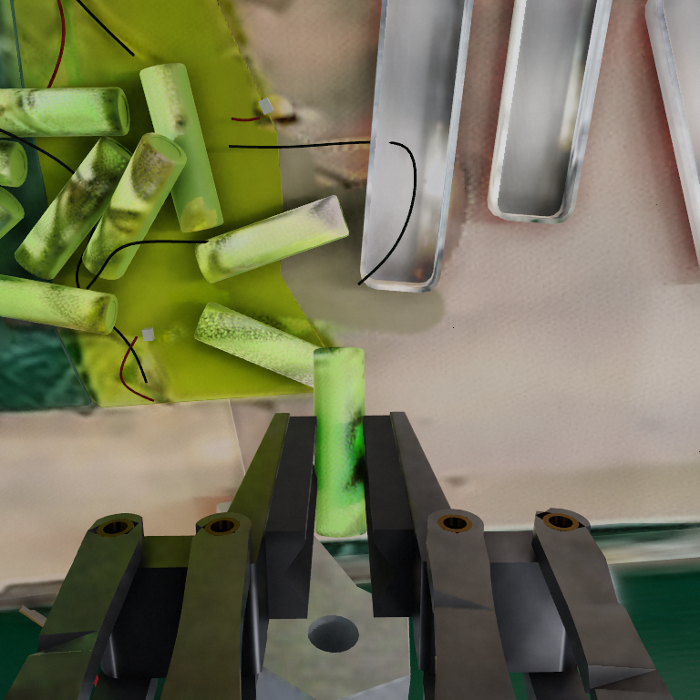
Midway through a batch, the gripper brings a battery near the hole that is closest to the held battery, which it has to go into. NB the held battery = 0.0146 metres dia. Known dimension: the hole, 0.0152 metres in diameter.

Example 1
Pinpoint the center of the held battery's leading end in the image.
(341, 532)
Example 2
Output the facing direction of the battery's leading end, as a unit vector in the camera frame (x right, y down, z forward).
[0.02, 1.00, -0.09]
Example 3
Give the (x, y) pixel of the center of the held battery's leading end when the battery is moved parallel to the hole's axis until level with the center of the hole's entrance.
(334, 632)
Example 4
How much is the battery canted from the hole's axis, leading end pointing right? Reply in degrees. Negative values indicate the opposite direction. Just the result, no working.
5
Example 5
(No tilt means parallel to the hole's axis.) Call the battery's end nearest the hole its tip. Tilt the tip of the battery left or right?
Left
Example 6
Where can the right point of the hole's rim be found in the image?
(359, 635)
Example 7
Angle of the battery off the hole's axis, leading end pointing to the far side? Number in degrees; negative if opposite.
-23
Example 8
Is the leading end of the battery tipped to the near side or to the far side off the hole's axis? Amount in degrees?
near side, 23 degrees
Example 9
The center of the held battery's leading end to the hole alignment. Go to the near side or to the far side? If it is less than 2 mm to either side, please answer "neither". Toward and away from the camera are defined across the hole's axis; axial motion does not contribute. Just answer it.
neither
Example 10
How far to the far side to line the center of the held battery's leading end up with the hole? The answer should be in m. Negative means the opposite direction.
-0.0002
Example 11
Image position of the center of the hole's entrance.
(333, 633)
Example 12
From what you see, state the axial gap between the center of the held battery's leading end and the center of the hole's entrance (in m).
0.0344 m
